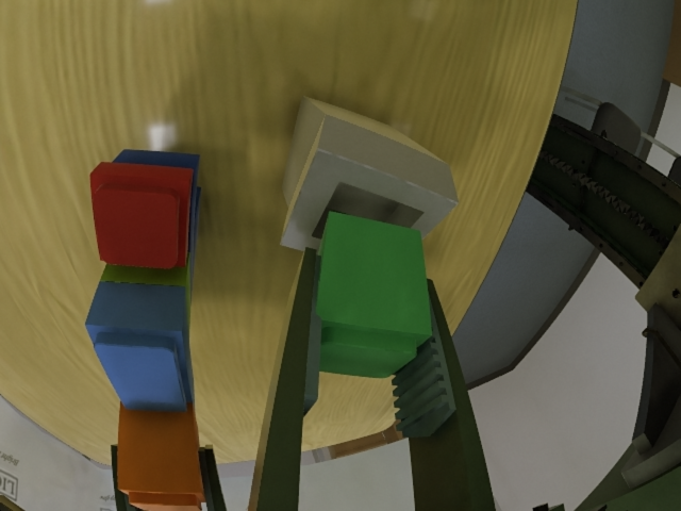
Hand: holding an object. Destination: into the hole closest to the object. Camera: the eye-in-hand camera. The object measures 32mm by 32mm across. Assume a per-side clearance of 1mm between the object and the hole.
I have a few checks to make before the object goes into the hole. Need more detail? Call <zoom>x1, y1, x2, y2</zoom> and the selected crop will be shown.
<zoom>190, 110, 480, 400</zoom>
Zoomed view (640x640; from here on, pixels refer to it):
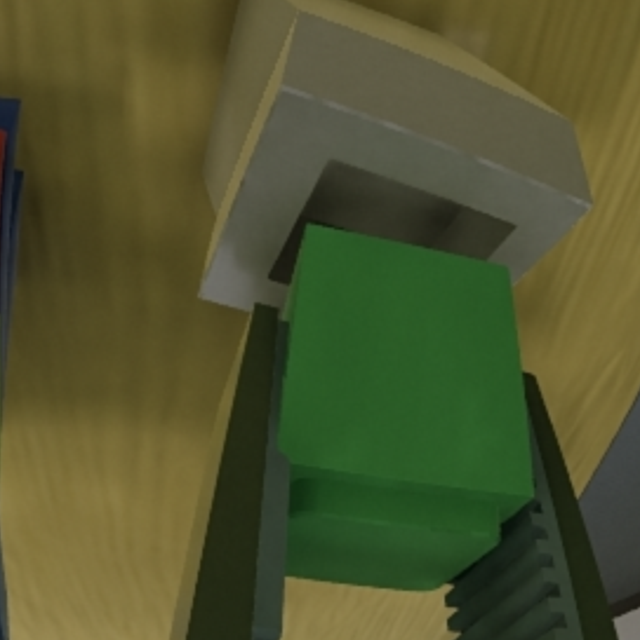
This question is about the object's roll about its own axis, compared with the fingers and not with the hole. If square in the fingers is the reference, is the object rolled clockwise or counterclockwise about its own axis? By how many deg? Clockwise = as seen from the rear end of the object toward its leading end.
Counterclockwise, 6°
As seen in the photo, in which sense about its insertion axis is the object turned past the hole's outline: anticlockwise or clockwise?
anticlockwise
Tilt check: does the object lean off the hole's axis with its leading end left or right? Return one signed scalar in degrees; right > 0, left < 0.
-1
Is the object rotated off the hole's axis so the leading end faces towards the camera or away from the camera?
Away
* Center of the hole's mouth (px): (384, 253)
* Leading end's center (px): (383, 309)
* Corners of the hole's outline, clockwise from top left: (329, 157), (518, 225), (425, 325), (266, 279)
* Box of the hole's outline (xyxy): [266, 157, 518, 325]
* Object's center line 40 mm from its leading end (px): (374, 537)
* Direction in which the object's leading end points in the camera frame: [0.07, -0.78, 0.62]
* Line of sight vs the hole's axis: 50°
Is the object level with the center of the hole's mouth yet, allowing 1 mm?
No
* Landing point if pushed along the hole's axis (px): (385, 253)
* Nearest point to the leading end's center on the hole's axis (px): (382, 309)
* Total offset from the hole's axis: 0.1 mm
